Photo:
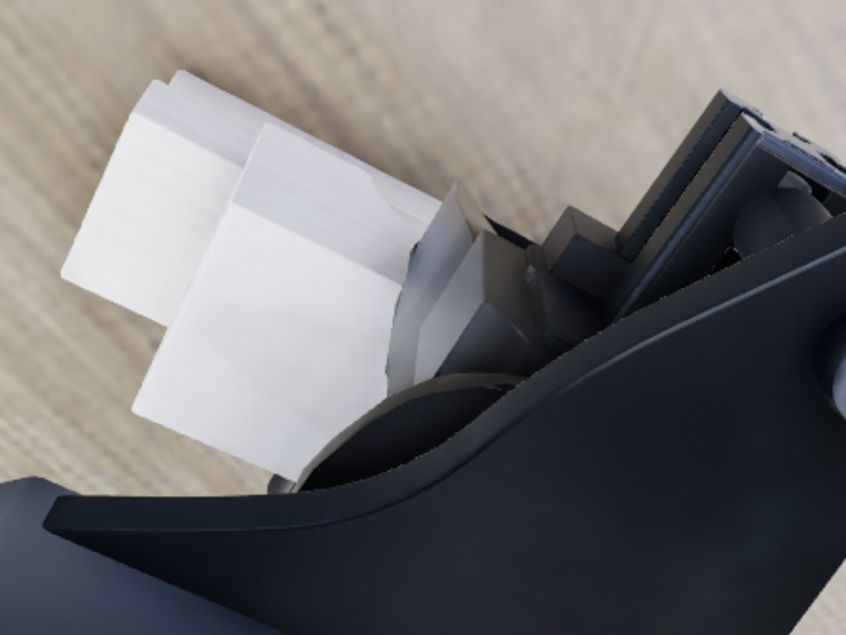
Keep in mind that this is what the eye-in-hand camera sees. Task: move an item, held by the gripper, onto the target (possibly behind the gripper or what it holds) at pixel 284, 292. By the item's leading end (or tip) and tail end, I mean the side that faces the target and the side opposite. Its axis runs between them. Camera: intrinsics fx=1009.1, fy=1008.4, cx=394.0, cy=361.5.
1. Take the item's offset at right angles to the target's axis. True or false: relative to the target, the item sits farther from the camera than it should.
False
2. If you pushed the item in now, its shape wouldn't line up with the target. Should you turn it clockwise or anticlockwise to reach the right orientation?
Turn it clockwise.
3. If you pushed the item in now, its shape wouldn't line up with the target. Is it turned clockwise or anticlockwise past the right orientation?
It's turned anticlockwise past it.
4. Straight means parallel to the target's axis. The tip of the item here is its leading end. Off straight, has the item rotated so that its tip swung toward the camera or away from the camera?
Away from the camera
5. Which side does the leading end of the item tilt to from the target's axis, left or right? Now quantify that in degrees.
0 degrees
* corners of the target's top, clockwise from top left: (130, 107), (512, 307), (410, 443), (55, 278)
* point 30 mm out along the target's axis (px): (259, 412)
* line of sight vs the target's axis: 30 degrees
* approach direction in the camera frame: [0.01, -0.55, 0.84]
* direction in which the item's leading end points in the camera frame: [0.01, -0.50, 0.87]
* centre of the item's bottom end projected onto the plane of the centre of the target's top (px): (423, 286)
